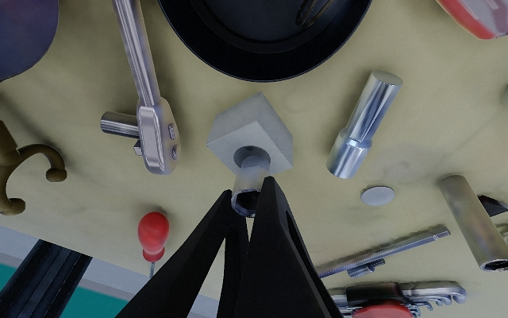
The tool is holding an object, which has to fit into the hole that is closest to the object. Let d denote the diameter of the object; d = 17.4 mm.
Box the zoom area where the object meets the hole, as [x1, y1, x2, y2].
[210, 120, 320, 230]
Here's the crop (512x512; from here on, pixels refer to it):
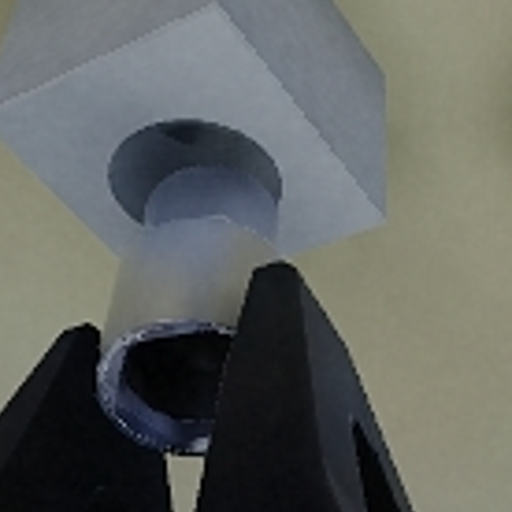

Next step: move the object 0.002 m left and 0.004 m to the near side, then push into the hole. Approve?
No. Swing the object's rear end 9.3° to the far side, pivoting on its leading end. Then make that move, and push it straight in.
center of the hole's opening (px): (194, 184)
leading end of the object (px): (212, 219)
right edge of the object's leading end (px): (280, 229)
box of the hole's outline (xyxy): [107, 119, 282, 242]
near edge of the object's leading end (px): (220, 164)
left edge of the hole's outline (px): (107, 171)
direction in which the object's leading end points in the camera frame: [0.08, -0.59, 0.80]
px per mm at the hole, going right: 9.7
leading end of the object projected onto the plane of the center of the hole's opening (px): (213, 210)
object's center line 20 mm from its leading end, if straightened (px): (191, 377)
